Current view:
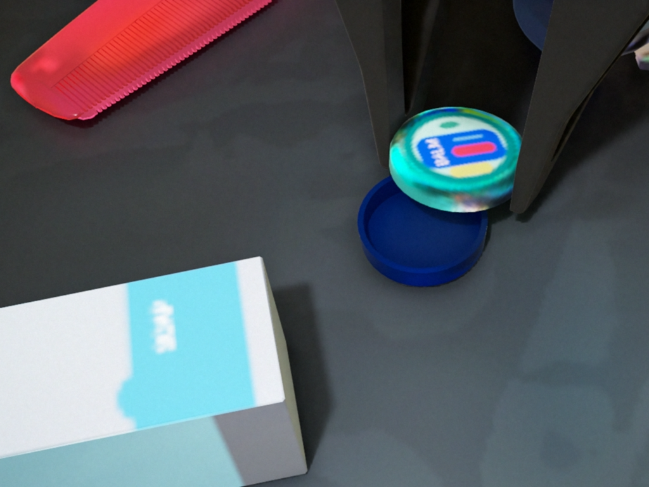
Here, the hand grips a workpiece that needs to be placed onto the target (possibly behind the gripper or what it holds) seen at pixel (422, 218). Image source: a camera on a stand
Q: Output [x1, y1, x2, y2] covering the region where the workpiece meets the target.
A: [289, 0, 649, 360]
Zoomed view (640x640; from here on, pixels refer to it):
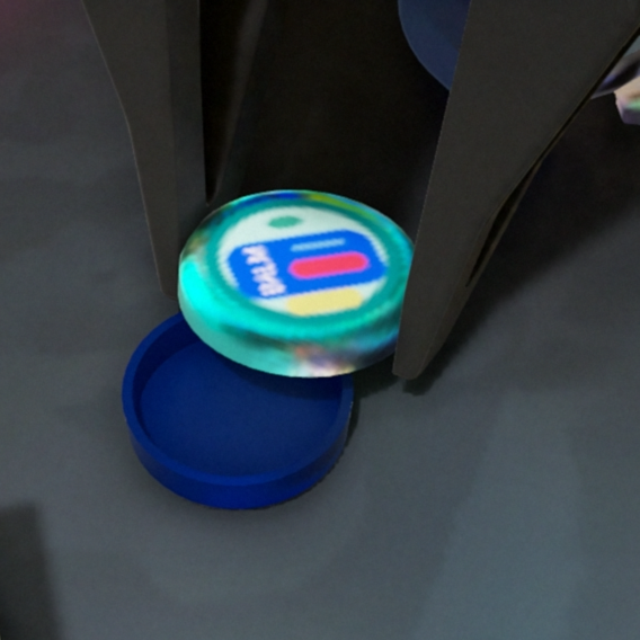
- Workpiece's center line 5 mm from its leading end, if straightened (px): (299,272)
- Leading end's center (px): (298,293)
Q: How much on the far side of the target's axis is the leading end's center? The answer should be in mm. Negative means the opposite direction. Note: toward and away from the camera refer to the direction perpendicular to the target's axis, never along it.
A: 12
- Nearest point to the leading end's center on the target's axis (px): (235,359)
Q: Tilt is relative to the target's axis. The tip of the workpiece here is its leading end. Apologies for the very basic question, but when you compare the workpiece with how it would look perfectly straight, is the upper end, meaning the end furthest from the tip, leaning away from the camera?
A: Yes
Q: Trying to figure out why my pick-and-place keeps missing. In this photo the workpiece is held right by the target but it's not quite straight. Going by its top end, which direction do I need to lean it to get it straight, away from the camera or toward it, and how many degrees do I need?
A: Toward the camera, 9.8°
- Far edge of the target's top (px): (236,297)
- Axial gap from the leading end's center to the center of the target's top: 7 mm
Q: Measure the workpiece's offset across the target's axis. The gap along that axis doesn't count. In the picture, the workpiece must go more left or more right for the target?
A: More left
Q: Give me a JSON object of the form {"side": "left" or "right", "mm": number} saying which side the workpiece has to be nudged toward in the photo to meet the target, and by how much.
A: {"side": "left", "mm": 10}
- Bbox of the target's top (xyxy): [120, 298, 353, 485]
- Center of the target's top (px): (236,388)
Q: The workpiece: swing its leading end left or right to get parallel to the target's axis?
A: Right
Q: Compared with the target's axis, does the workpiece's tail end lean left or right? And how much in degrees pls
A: 4.8° right
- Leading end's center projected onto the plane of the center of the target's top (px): (298,323)
